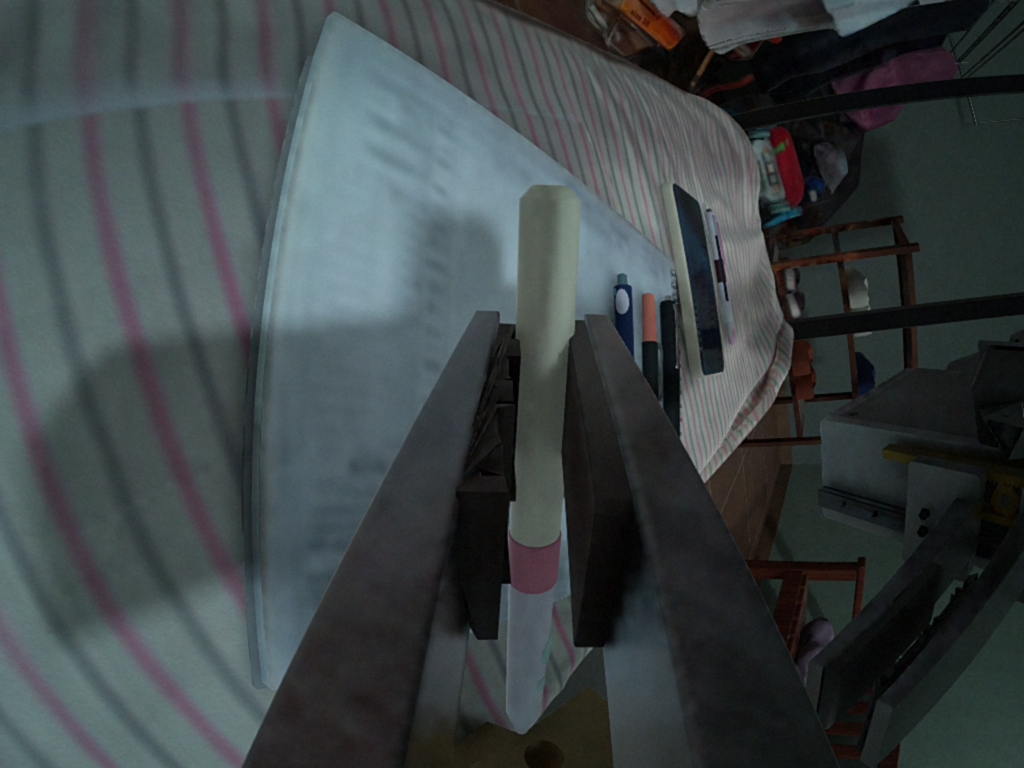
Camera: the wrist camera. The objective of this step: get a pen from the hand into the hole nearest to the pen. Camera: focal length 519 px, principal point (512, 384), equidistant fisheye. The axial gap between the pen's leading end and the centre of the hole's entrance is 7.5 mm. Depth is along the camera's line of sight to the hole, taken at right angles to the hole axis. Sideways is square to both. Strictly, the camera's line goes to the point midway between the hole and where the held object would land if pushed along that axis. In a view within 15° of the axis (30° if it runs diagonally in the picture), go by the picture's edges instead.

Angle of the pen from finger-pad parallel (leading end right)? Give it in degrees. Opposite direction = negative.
0
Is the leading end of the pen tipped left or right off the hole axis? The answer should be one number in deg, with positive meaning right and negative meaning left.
9
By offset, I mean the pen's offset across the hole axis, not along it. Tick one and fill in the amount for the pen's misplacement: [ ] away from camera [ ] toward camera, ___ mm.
Away from camera, 1.3 mm
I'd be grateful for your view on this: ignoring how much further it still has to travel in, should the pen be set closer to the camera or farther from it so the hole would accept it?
closer
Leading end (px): (521, 729)
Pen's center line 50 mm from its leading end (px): (529, 617)
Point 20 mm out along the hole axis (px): (562, 727)
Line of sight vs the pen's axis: 28°
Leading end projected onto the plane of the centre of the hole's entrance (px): (516, 740)
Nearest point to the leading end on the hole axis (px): (550, 747)
